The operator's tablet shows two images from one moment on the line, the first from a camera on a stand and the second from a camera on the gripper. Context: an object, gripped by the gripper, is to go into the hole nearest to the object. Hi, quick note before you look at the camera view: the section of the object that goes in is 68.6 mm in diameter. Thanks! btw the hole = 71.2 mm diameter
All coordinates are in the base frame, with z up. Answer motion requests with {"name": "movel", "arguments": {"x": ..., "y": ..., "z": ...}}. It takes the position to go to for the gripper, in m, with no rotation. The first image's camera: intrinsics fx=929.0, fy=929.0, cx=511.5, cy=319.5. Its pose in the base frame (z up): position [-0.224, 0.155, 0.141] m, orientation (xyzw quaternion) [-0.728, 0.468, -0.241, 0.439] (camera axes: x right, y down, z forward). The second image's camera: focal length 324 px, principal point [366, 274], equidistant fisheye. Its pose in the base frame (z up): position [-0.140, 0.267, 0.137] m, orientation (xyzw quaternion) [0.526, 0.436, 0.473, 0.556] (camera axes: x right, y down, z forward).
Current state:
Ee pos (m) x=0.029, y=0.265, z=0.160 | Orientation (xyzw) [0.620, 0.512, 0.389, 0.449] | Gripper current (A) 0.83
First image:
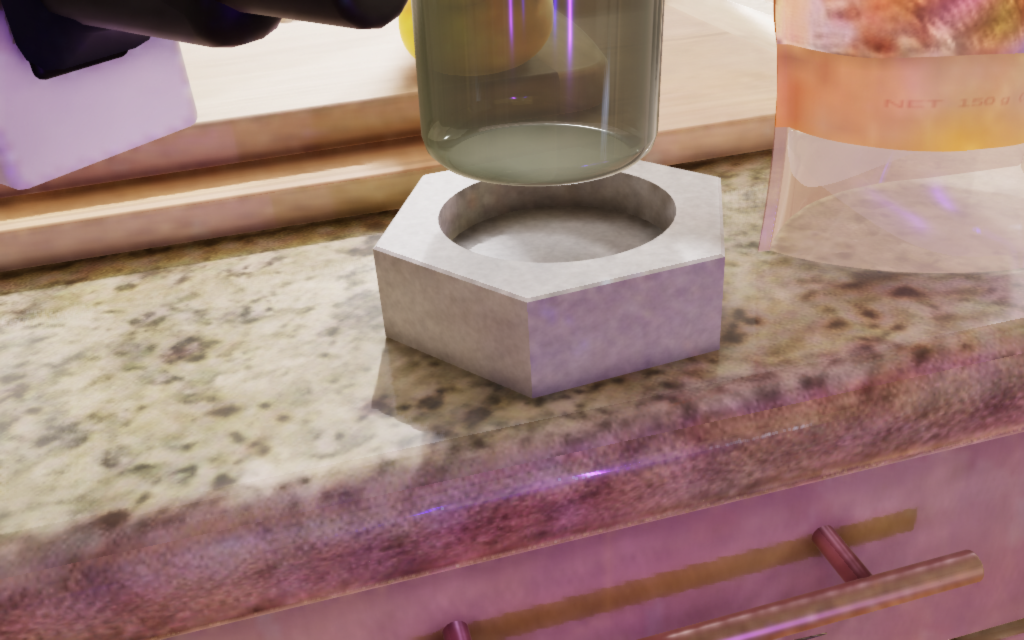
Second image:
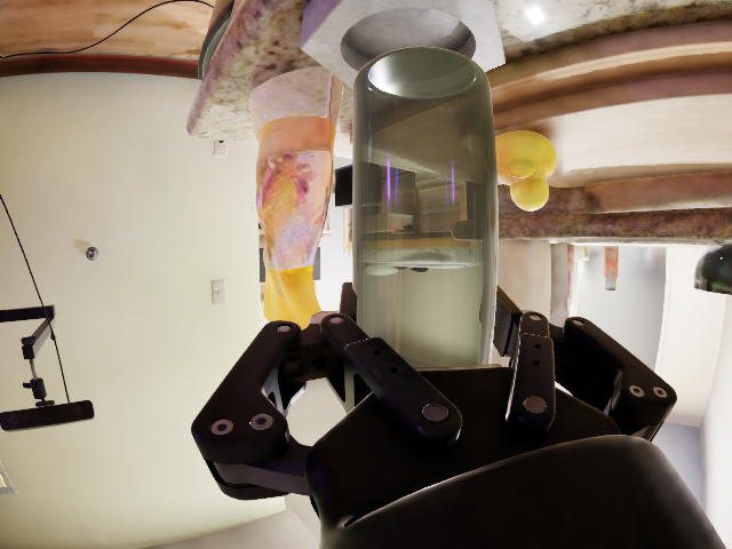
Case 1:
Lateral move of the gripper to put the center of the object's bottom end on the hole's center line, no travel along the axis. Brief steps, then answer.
Now at x=0.029, y=0.265, z=0.160
Move by x=-0.001, y=-0.005, z=0.000
x: 0.029 - 0.001 = 0.028
y: 0.265 - 0.005 = 0.260
z: 0.160 + 0.000 = 0.160
Answer: {"name": "movel", "arguments": {"x": 0.028, "y": 0.260, "z": 0.160}}
